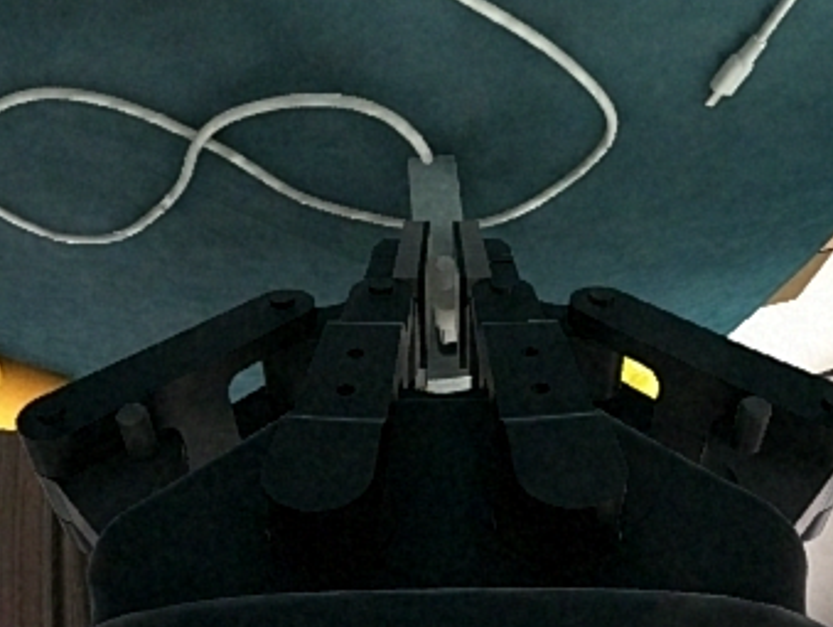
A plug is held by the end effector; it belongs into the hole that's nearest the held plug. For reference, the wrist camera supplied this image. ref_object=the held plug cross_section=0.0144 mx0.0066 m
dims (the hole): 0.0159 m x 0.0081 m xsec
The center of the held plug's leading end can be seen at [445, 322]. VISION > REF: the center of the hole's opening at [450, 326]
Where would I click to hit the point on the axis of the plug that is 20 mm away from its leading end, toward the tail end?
[444, 293]
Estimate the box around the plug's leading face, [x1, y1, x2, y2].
[432, 301, 458, 343]
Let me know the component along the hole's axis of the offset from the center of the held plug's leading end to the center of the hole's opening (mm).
3.7
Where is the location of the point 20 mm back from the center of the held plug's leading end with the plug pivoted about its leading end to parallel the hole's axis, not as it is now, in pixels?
[443, 296]
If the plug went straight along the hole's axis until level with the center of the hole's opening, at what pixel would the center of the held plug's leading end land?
[445, 326]
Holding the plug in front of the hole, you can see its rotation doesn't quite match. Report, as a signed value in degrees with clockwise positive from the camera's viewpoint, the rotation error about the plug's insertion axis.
-8 degrees
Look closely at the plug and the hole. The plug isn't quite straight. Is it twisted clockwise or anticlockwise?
anticlockwise
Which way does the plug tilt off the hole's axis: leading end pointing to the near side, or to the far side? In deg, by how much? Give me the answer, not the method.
2° to the near side
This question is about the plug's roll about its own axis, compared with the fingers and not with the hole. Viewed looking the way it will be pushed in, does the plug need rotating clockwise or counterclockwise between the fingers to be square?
clockwise
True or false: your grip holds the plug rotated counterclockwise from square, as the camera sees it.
True
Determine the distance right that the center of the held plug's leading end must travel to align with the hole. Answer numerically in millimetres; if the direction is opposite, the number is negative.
1.5
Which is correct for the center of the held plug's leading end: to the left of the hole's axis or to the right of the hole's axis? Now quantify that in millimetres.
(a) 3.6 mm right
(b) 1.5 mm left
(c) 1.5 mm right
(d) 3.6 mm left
b
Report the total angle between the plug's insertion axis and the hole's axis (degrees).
2
